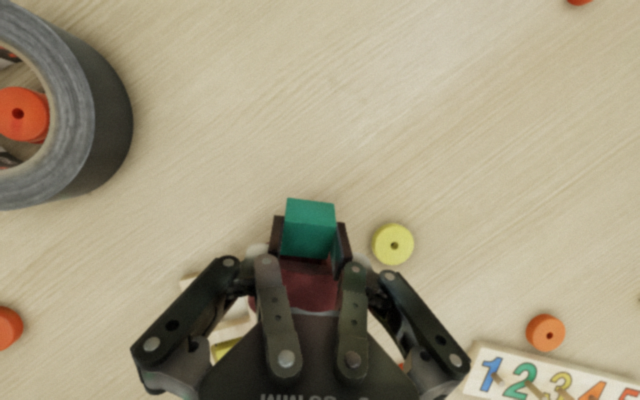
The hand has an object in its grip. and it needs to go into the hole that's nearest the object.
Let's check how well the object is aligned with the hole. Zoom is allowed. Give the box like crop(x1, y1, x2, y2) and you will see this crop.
crop(260, 190, 360, 290)
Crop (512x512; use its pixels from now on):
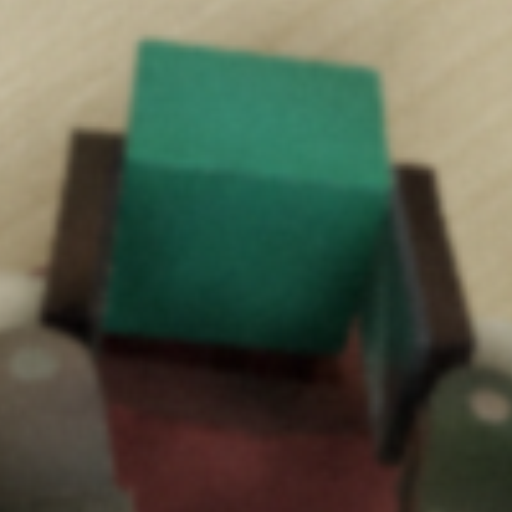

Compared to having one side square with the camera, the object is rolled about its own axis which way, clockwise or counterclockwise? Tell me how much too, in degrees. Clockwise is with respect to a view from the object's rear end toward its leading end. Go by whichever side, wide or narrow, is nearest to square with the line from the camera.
7° counterclockwise

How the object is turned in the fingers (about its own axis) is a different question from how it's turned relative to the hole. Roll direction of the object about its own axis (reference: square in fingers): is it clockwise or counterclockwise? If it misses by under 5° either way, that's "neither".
neither

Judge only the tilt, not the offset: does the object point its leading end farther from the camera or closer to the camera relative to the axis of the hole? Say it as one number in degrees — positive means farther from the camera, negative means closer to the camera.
+28

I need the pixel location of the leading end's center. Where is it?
(224, 280)

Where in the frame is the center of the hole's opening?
(214, 336)

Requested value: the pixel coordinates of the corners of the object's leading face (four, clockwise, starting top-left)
(113, 207), (337, 233), (344, 360), (98, 334)

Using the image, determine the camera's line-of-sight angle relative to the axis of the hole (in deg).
71

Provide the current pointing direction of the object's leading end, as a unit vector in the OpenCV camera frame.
[-0.18, 0.79, 0.59]

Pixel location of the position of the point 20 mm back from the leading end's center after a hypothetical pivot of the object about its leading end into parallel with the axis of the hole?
(250, 144)

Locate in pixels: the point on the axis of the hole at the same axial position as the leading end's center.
(225, 279)

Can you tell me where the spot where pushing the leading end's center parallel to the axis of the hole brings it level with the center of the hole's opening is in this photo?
(213, 338)
